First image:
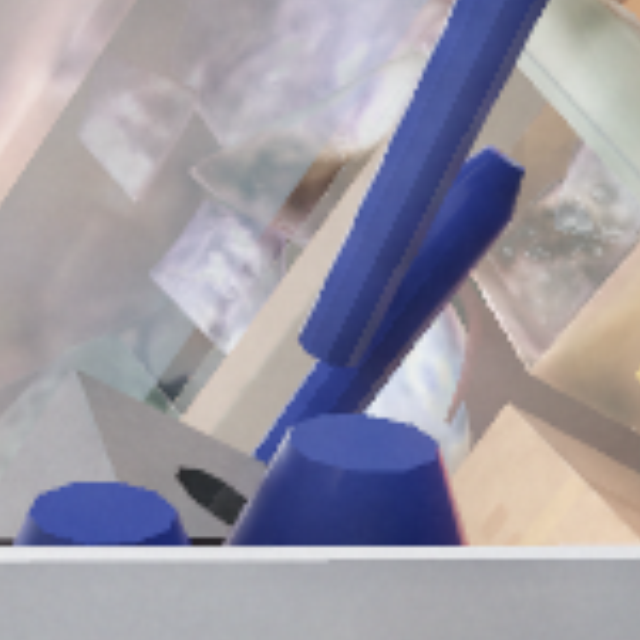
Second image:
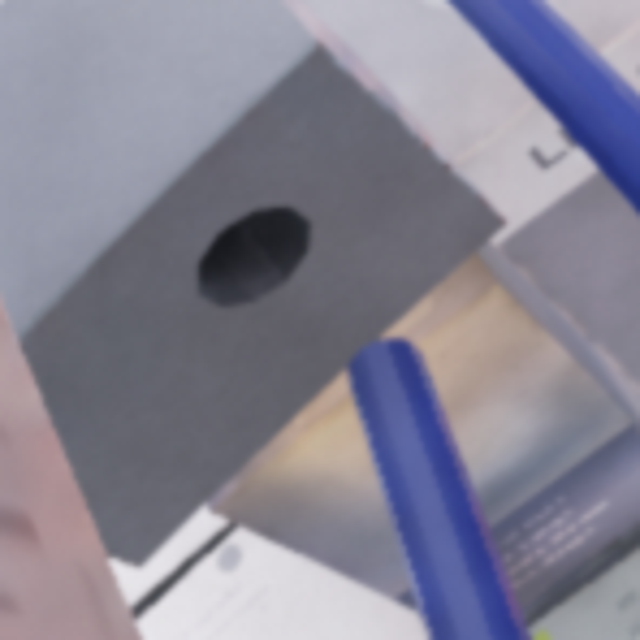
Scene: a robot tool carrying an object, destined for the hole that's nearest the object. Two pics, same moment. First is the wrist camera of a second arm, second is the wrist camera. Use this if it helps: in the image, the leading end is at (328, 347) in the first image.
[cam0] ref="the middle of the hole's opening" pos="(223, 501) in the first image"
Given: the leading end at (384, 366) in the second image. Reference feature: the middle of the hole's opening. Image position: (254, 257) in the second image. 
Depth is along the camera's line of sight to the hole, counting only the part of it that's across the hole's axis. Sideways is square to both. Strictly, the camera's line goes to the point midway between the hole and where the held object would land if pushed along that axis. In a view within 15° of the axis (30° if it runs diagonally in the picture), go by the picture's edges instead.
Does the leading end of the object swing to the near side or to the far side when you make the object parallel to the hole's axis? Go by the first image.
near side

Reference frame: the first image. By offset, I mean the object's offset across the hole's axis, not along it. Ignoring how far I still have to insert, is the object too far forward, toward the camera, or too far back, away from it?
It's too far back.

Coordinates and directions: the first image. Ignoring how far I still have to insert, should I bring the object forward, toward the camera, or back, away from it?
I should bring it forward.
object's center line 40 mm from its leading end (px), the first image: (482, 38)
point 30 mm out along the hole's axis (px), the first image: (369, 296)
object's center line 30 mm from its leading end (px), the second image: (460, 584)
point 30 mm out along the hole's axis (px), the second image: (392, 441)
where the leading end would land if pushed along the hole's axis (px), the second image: (285, 239)
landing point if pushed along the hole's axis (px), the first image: (226, 491)

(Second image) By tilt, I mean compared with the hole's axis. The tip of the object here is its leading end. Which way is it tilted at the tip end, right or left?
right

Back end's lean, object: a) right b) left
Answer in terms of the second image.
b
